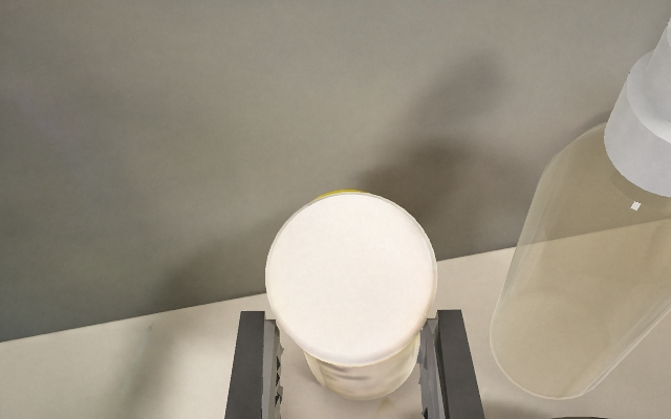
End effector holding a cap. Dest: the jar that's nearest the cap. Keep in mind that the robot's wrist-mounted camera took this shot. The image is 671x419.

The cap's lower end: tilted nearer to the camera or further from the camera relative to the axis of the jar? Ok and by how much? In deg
Further, 13°
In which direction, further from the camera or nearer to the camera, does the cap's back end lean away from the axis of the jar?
Nearer
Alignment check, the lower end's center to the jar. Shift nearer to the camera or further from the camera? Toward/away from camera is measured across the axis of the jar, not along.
Further
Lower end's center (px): [352, 285]
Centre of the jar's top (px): [346, 240]
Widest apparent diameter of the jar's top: 119 px
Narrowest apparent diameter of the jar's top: 106 px
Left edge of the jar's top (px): [287, 249]
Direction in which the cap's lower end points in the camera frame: [0.05, 0.27, 0.96]
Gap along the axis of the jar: 7.9 mm
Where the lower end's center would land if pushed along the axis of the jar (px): [355, 300]
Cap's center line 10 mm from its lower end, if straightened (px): [349, 264]
